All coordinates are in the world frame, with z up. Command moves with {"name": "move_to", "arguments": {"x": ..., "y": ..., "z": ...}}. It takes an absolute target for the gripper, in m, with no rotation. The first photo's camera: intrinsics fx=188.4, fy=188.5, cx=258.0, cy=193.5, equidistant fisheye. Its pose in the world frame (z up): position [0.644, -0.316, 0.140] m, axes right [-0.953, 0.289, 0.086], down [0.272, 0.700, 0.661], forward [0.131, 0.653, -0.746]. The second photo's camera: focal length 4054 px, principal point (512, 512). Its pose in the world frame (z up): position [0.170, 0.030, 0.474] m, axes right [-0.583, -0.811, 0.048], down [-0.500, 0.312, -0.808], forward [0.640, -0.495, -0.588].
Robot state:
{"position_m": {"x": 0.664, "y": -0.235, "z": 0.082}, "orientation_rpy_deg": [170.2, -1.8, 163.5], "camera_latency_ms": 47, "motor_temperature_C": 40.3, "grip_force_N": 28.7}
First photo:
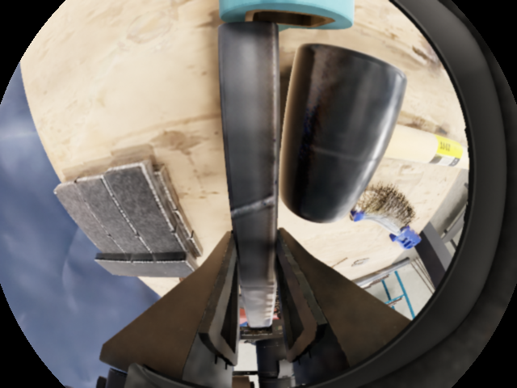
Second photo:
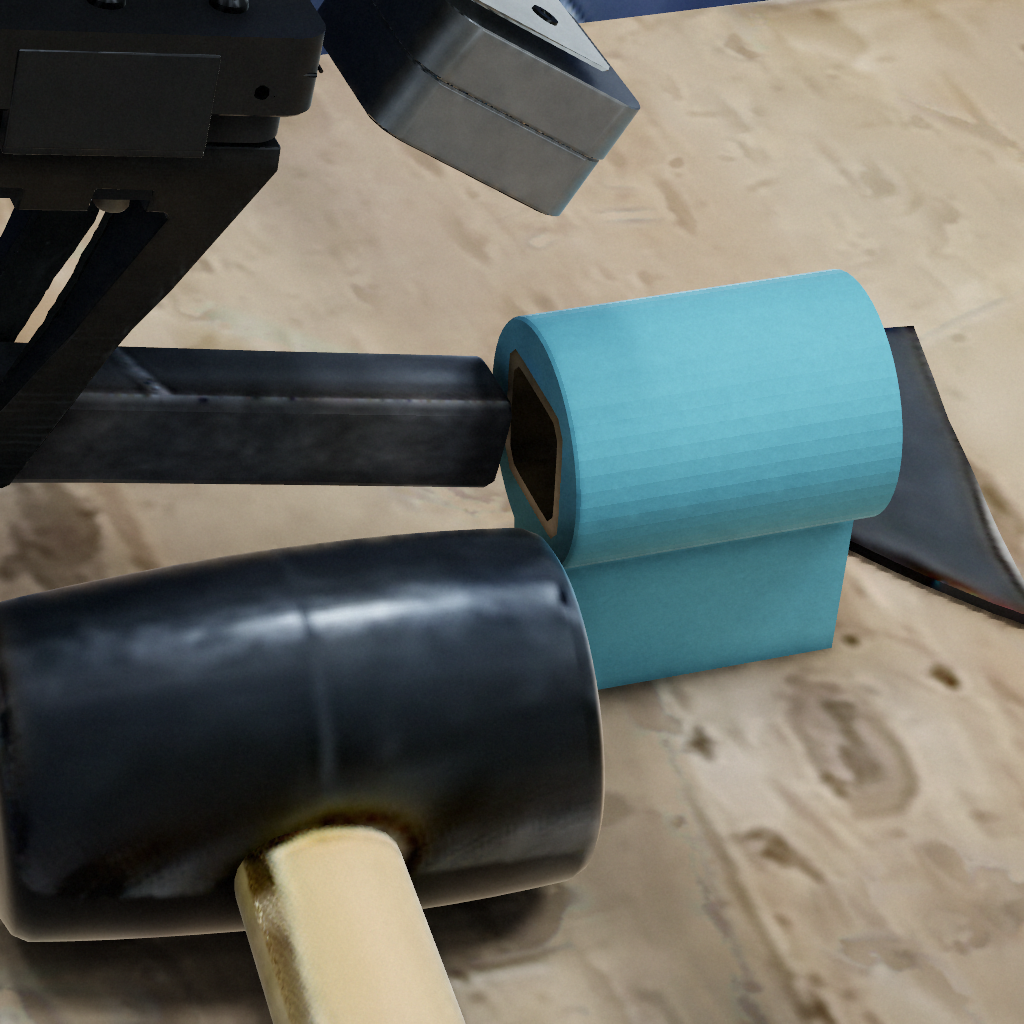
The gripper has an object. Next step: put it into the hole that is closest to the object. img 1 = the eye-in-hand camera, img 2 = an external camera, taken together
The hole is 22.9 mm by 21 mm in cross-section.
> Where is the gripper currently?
{"x": 0.664, "y": -0.235, "z": 0.082}

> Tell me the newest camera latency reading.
47 ms
